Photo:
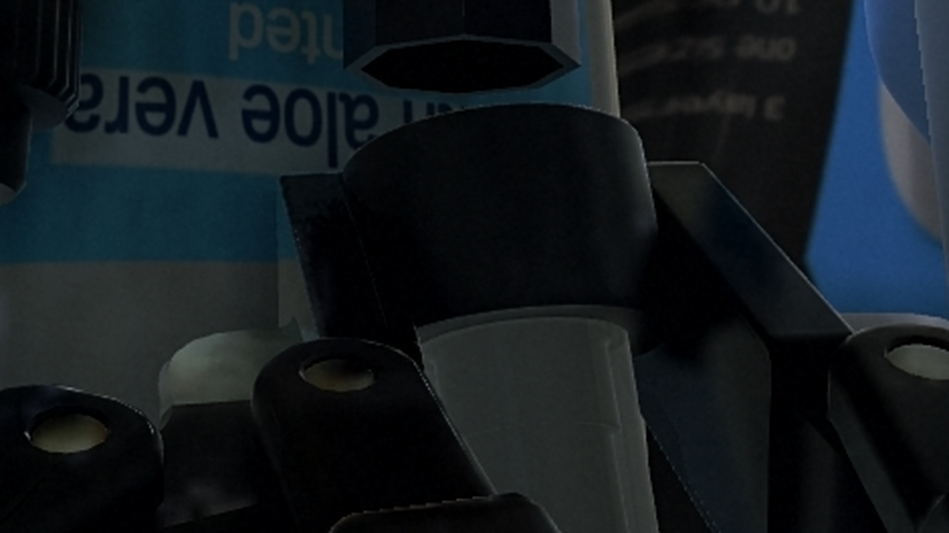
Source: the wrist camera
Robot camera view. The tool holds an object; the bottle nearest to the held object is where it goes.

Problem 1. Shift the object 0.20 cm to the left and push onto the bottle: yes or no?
No. Tilt the object's back end 6 degrees to the left and 8 degrees further from the camera, pivoting on its leading end. Then make that move, and guide it straight on.
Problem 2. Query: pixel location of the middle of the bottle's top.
(461, 68)
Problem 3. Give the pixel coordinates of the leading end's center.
(488, 157)
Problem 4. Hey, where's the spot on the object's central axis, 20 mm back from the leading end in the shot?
(523, 381)
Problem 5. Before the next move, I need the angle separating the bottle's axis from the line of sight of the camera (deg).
74
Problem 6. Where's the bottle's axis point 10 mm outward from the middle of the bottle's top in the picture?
(465, 177)
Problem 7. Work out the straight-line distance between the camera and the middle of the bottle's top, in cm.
16.7 cm
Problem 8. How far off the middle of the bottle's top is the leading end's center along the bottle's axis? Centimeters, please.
0.82 cm
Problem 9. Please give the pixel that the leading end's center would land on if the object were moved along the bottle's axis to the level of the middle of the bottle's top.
(484, 68)
